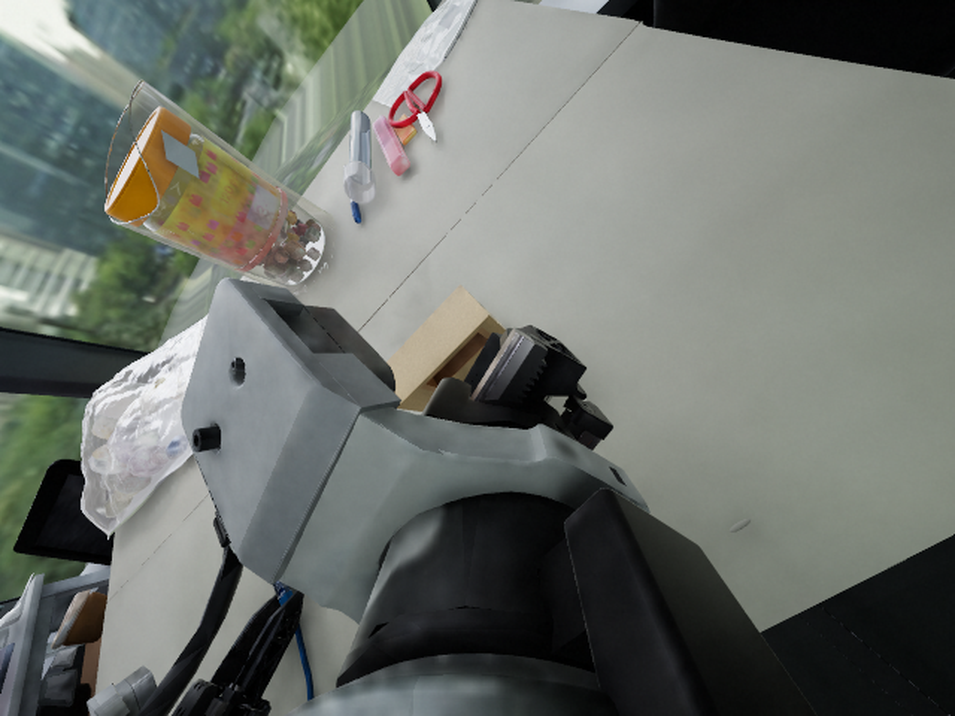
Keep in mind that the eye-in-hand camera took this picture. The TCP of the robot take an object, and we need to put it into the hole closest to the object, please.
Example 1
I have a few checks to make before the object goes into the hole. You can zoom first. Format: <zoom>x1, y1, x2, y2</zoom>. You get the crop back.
<zoom>340, 230, 580, 470</zoom>
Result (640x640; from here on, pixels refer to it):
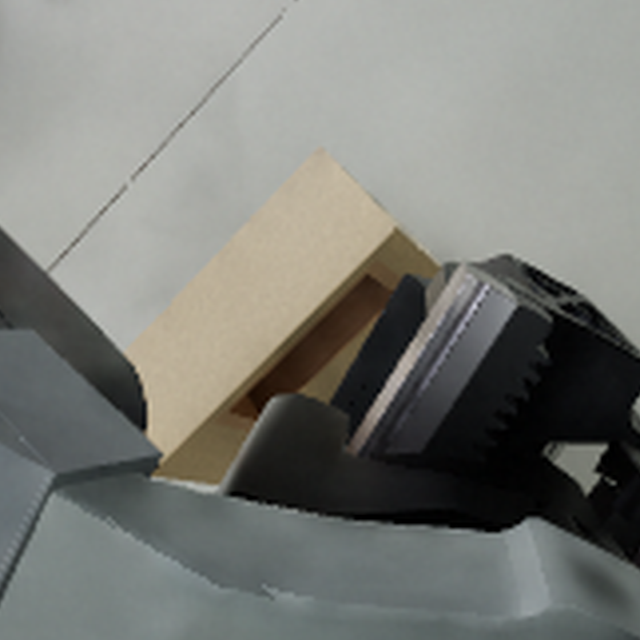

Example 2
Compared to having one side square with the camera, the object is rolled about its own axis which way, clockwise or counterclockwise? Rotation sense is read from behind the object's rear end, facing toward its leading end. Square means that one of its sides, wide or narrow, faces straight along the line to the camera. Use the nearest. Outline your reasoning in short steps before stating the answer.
Across its leading end, its midline runs from (306, 474) to (423, 276)
Square to the camera, that would run from (285, 474) to (438, 286)
So it's rolled about 21° counterclockwise
Answer: Counterclockwise

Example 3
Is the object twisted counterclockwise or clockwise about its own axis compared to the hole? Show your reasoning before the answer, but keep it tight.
Across its leading end, its midline runs from (306, 474) to (423, 276)
Matched to the hole, that would run from (292, 475) to (434, 281)
So it's rolled about 13° counterclockwise
Answer: Counterclockwise

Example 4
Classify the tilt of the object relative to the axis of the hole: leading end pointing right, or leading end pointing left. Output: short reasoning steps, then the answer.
Leading end at (362, 379)
10 mm back along its center line: (394, 405)
If it were straight, that would be at (386, 411)
The difference has a component of 9.3 px right
At about 4.44 px/mm, that's 9.3 / 4.44 = 2.1 mm
Its rear end leans asin(2.1 / 10) = 12° that way, so its leading end points left
Answer: Left

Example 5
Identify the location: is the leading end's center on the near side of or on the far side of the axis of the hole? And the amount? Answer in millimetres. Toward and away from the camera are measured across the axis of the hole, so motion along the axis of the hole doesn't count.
Can't tell exactly from this view: somewhere between 37.0 mm to the near side and 27.0 mm to the near side. I'd look again from closer, or from another side.

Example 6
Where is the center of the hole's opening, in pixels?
(313, 352)

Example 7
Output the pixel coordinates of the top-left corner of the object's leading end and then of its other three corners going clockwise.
(404, 272), (441, 279), (327, 468), (283, 480)

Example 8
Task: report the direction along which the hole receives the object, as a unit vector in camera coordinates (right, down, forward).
[-0.55, -0.68, 0.49]

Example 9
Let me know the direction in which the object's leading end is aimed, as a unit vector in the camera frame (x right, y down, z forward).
[-0.71, -0.56, 0.42]

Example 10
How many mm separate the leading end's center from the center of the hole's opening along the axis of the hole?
33.2 mm

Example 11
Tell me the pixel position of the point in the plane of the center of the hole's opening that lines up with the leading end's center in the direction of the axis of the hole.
(291, 287)
